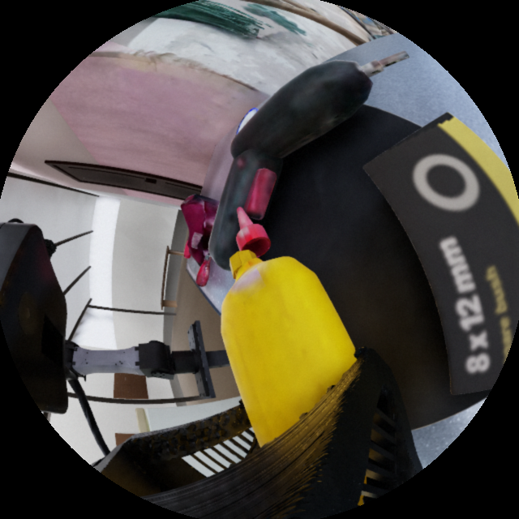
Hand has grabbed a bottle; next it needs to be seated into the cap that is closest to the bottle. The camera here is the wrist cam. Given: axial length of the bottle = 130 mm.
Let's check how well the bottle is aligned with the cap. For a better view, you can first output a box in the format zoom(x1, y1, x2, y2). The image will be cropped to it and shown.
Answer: zoom(140, 190, 300, 350)
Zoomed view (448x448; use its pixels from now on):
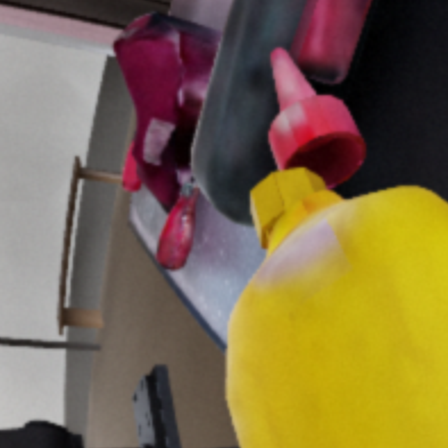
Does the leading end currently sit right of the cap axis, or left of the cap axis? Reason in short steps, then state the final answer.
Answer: Leading end at (286, 194), cap at (324, 163)
Gap along the axis ≈ 7.4 mm
Pushed straight in, it lands at (276, 165)
Its miss has a component of 45.7 px left
Scale that way ≈ 4.84 px/mm
Offset = 45.7 / 4.84 = 9.4 mm
Answer: left
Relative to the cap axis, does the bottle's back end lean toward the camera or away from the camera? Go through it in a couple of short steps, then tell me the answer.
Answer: If it were straight, the bottle would be seen about 57° from end-on
It's seen about 52° from end-on
Its back end leans 57 - 52 = 5° toward the camera, so its leading end points away from the camera
Answer: toward
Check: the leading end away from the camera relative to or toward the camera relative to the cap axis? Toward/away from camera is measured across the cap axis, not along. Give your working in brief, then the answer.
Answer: Leading end at (286, 194), cap at (324, 163)
Gap along the axis ≈ 7.4 mm
Pushed straight in, it lands at (276, 165)
Its miss has a component of 15.9 px toward the camera
Scale that way ≈ 2.79 px/mm
Offset = 15.9 / 2.79 = 5.7 mm
Answer: toward
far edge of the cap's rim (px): (330, 184)
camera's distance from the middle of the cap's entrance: 10.9 cm
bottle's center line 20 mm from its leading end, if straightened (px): (318, 284)
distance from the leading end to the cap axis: 11.0 mm
